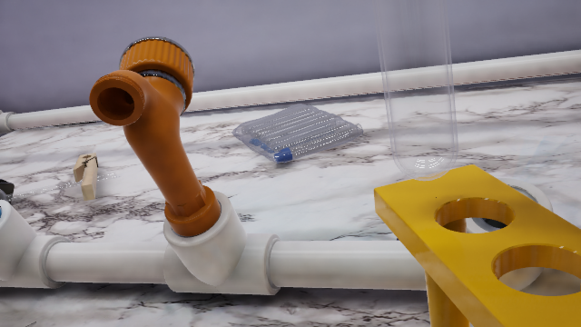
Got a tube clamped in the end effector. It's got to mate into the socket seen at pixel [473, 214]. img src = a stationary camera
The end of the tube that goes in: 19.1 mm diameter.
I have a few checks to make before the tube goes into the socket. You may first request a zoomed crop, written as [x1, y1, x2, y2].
[261, 7, 581, 327]
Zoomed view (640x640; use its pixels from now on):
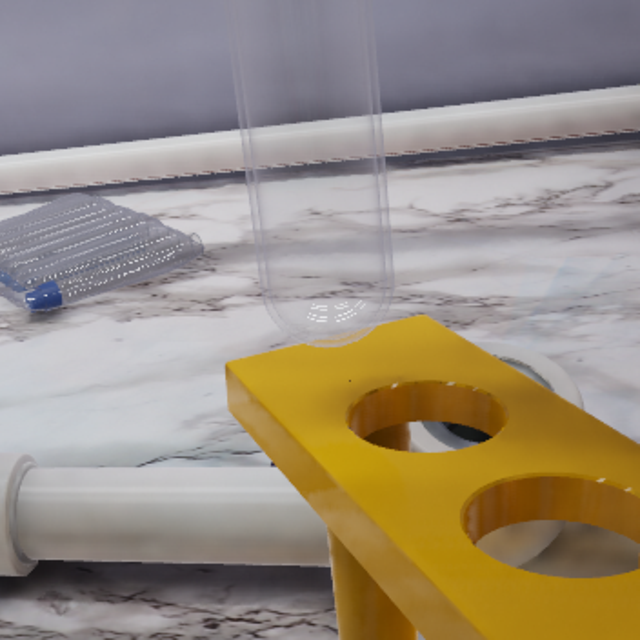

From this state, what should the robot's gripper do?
Shift the tube 1.2 cm to the right and 0.7 cm toward the viewer. Then guide it straight in.
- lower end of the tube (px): (332,341)
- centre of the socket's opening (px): (424,414)
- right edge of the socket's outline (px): (505,411)
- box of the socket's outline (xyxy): [349, 381, 506, 450]
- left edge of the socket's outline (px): (347,417)
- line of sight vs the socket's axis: 62°
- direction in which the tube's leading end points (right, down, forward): [0.19, 0.92, 0.36]

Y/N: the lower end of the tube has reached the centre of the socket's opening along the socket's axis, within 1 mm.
no
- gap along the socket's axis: 1.0 cm
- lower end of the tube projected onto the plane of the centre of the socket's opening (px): (337,397)
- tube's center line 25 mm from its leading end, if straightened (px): (318,184)
